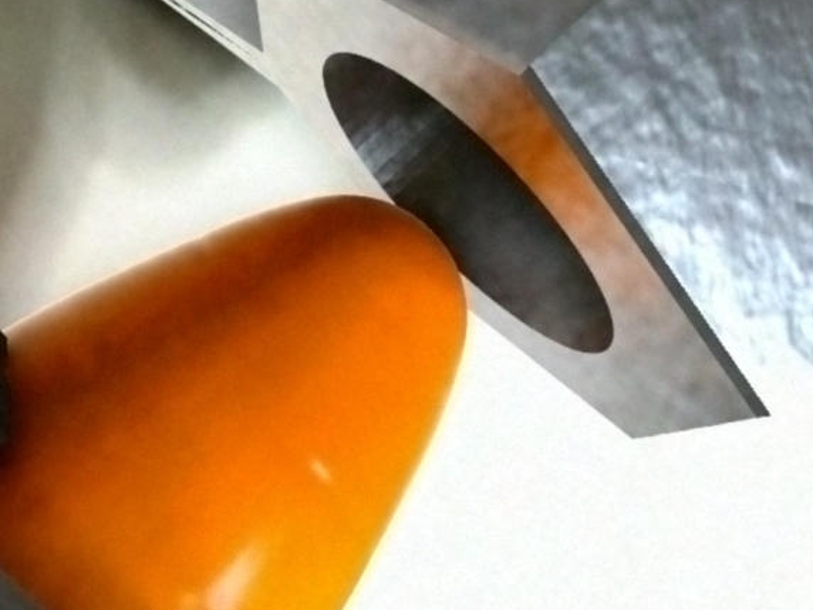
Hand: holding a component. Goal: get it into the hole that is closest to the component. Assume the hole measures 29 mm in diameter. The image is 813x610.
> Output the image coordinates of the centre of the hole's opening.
(457, 206)
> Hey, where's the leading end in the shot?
(431, 235)
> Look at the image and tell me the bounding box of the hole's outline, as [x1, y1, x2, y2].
[322, 52, 612, 352]
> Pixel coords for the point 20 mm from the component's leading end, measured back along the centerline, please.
(246, 407)
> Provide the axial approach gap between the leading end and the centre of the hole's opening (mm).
1.0
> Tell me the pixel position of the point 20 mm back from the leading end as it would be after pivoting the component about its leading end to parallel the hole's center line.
(247, 409)
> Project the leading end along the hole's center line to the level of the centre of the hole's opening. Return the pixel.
(440, 227)
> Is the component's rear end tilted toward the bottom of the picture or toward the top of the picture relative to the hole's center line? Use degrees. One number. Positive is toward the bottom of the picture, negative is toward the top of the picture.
-0.4
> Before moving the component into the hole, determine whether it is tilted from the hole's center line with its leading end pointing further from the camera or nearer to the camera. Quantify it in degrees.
1.2° nearer
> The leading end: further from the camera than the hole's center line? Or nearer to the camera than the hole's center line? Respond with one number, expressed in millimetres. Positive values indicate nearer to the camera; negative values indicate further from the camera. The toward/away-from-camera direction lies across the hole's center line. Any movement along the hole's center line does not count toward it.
-7.9
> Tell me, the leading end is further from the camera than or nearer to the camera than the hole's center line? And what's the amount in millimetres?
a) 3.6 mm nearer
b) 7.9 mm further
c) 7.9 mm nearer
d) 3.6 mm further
b
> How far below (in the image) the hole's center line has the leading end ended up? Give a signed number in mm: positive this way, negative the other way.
0.3
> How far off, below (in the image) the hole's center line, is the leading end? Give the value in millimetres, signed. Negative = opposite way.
0.3
